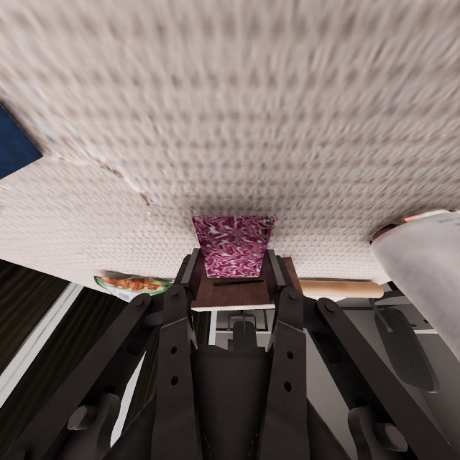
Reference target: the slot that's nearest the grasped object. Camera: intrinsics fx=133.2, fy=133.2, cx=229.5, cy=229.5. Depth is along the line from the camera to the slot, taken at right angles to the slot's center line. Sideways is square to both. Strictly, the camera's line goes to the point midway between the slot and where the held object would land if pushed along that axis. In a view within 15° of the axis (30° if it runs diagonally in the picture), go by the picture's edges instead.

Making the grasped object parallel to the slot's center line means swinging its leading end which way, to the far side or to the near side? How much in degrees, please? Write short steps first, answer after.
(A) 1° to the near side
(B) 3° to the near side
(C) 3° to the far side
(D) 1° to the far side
Leading end at [233, 277]
50 mm back along its center line: [233, 249]
If it were straight, that would be at [223, 256]
The difference has a component of 2.7 px to the far side
At about 1.03 px/mm, that's 2.7 / 1.03 = 2.6 mm
Its rear end leans asin(2.6 / 50) = 3° that way, so its leading end points to the near side
Final answer: C
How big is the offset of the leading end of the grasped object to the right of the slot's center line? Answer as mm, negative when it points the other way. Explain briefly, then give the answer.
Leading end at [233, 277], slot at [238, 283]
Gap along the axis ≈ 13.7 mm
Pushed straight in, it lands at [234, 281]
Its miss has a component of 2.0 px left
Scale that way ≈ 0.85 px/mm
Offset = 2.0 / 0.85 = 2.4 mm
Final answer: -2.4
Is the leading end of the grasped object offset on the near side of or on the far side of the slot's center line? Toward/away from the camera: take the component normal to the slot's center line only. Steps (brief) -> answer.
Leading end at [233, 277], slot at [238, 283]
Gap along the axis ≈ 13.7 mm
Pushed straight in, it lands at [234, 281]
Its miss has a component of 3.2 px to the far side
Scale that way ≈ 0.85 px/mm
Offset = 3.2 / 0.85 = 3.8 mm
Final answer: far side
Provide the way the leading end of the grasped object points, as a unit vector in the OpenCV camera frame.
[0.02, 0.72, 0.70]
